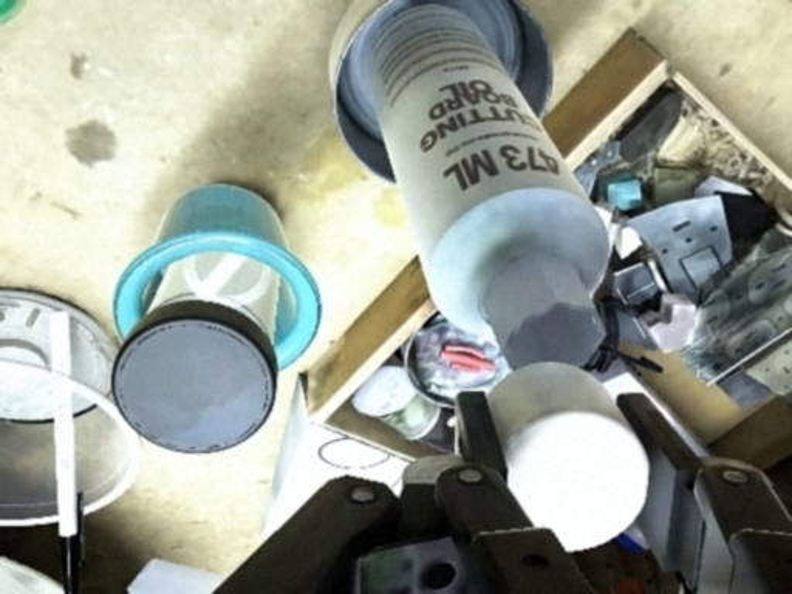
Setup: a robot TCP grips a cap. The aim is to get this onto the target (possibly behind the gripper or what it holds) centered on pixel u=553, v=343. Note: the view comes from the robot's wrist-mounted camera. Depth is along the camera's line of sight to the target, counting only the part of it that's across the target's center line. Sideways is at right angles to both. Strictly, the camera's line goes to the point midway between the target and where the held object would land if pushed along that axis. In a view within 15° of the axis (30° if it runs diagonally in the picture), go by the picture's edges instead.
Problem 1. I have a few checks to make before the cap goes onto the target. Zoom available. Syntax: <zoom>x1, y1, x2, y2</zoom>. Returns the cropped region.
<zoom>330, 190, 660, 520</zoom>
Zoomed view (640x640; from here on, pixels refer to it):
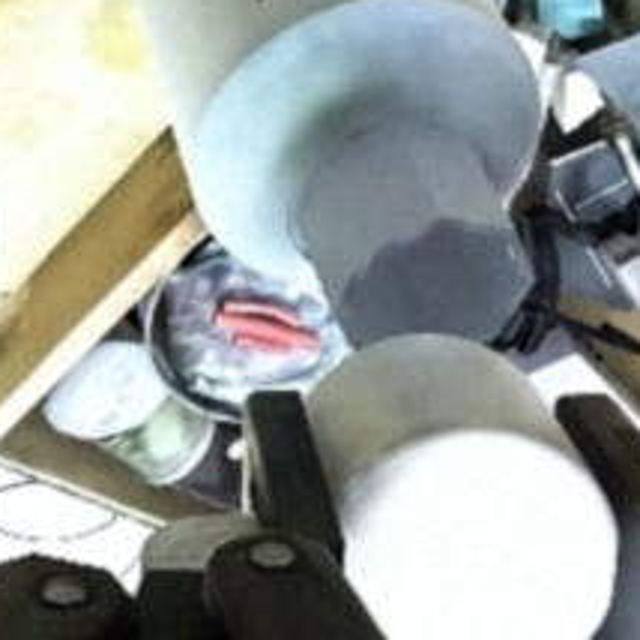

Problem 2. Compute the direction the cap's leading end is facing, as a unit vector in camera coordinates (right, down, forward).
[0.00, -0.29, 0.96]

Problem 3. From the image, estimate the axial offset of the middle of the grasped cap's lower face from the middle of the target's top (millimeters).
19 mm

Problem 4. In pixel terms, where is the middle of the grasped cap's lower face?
x=418, y=457

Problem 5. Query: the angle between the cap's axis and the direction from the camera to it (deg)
29.0°

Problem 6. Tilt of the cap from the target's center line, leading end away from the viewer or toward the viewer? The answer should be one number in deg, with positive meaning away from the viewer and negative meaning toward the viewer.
25.6

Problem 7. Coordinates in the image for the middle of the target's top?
x=433, y=296

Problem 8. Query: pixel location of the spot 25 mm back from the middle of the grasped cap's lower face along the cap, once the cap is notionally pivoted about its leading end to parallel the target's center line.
x=491, y=639

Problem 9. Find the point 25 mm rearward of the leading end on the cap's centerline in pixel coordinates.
x=465, y=568

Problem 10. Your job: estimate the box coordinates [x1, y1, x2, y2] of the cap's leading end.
[284, 332, 552, 576]

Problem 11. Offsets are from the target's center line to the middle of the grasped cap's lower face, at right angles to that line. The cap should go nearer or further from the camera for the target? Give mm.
Nearer, 4 mm.

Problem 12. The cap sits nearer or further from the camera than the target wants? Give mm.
Further, 4 mm.

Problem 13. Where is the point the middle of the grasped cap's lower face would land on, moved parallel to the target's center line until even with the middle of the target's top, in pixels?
x=373, y=343
